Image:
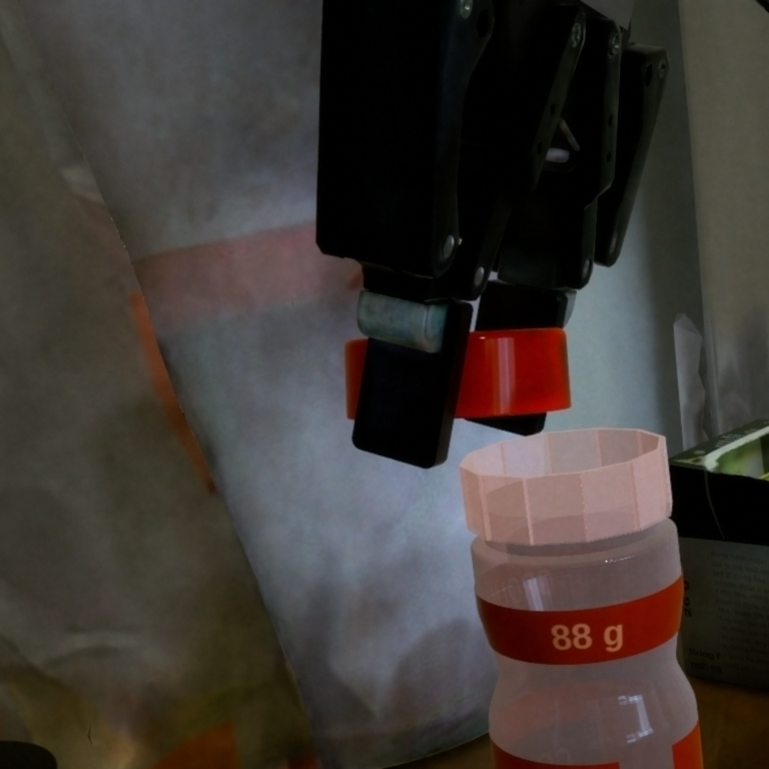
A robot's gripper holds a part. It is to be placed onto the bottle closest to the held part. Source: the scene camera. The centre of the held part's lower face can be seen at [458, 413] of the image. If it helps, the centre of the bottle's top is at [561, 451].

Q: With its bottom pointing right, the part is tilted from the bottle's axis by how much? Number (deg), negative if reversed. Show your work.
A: Bottom at [458, 413]
10 mm back along its center line: [456, 372]
If it were straight, that would be at [453, 372]
The difference has a component of 3.0 px right
At about 4.14 px/mm, that's 3.0 / 4.14 = 0.7 mm
Its rear end leans asin(0.7 / 10) = 4° that way, so its bottom points left
Answer: -4

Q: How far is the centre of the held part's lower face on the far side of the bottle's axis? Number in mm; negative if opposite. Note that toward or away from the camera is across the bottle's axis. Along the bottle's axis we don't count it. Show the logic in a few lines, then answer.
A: Bottom at [458, 413], bottle at [561, 451]
Gap along the axis ≈ 9.5 mm
Pushed straight on, it lands at [463, 451]
Its miss has a component of 11.4 px away from the camera
Scale that way ≈ 0.88 px/mm
Offset = 11.4 / 0.88 = 13.0 mm
Answer: +13.0

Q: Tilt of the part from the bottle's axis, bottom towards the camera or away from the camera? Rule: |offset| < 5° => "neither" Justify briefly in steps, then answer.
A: Bottom at [458, 413]
10 mm back along its center line: [456, 372]
If it were straight, that would be at [453, 372]
The difference has a component of 0.9 px away from the camera
At about 0.64 px/mm, that's 0.9 / 0.64 = 1.4 mm
Its rear end leans asin(1.4 / 10) = 8° that way, so its bottom points towards the camera
Answer: Towards

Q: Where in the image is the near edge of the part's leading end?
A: [456, 418]

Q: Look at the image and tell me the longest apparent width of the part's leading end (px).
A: 224

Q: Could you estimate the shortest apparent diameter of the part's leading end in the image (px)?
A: 10

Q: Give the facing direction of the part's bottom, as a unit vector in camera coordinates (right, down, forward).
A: [0.06, 1.00, 0.02]
